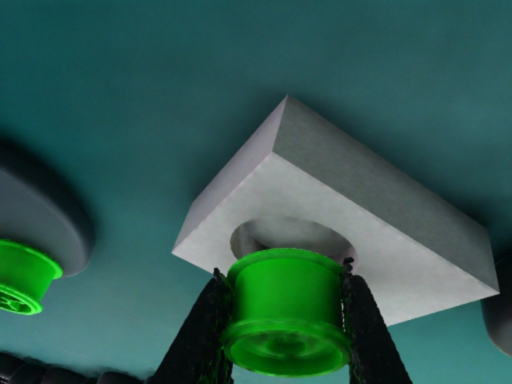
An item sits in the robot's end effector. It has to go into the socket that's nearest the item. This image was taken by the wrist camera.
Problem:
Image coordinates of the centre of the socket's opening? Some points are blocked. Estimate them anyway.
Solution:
[292, 256]

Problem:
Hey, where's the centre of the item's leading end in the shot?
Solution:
[287, 278]

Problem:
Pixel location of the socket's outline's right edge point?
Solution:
[357, 269]

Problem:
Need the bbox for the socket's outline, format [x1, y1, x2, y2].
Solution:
[230, 215, 359, 288]

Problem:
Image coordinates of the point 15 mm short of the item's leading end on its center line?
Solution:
[286, 330]

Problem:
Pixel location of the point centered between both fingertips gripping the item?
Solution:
[286, 280]

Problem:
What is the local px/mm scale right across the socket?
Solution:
3.4

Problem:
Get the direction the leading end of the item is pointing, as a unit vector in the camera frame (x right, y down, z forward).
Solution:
[0.07, -0.73, 0.68]

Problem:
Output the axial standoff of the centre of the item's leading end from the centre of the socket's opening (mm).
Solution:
7.8

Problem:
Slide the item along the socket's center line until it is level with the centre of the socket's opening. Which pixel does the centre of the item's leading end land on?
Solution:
[291, 255]

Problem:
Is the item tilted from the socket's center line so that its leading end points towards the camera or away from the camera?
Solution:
Away

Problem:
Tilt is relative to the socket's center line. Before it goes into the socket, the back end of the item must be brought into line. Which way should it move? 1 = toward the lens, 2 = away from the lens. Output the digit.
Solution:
2

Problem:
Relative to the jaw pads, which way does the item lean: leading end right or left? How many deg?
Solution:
0.3° right

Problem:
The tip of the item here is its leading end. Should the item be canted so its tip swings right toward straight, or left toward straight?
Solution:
Right

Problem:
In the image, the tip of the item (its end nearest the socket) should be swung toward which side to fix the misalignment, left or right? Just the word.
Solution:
right
